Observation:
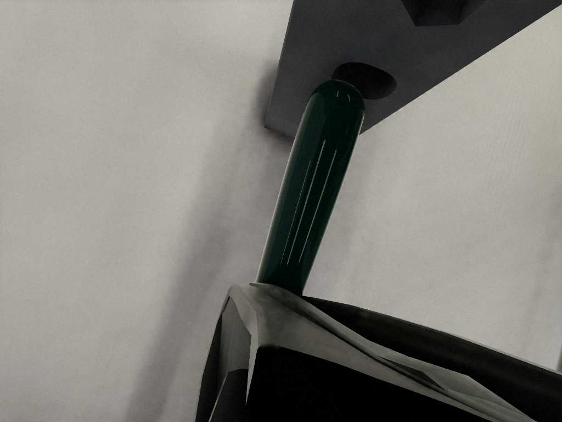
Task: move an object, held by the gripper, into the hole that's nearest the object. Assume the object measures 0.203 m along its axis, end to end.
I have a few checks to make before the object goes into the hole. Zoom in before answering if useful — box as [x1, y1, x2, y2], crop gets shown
[230, 0, 560, 330]
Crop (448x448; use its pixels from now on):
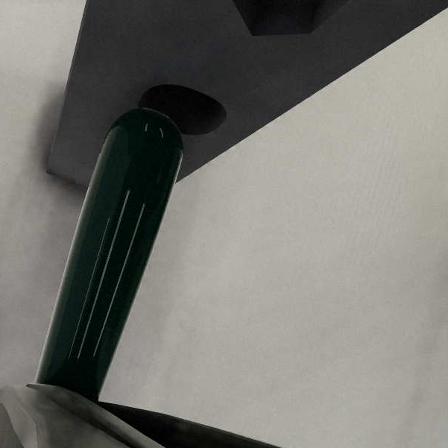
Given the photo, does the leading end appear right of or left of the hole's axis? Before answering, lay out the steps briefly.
Leading end at [153, 114], hole at [180, 112]
Gap along the axis ≈ 2.7 mm
Pushed straight in, it lands at [157, 101]
Its miss has a component of 25.5 px left
Scale that way ≈ 5.21 px/mm
Offset = 25.5 / 5.21 = 4.9 mm
Answer: Left
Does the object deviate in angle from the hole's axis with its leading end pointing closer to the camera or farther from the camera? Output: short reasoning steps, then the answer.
If it were straight, the object would be seen about 58° from end-on
It's seen about 61° from end-on
Its rear end leans 61 - 58 = 3° farther from the camera, so its leading end points closer to the camera
Answer: Closer
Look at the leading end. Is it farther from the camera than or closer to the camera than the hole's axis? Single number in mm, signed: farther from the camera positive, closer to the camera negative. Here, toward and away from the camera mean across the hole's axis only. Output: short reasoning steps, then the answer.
Leading end at [153, 114], hole at [180, 112]
Gap along the axis ≈ 2.7 mm
Pushed straight in, it lands at [157, 101]
Its miss has a component of 6.6 px closer to the camera
Scale that way ≈ 3.32 px/mm
Offset = 6.6 / 3.32 = 2.0 mm
Answer: -2.0
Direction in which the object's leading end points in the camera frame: [0.30, -0.95, -0.02]
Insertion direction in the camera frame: [0.27, -0.96, 0.04]
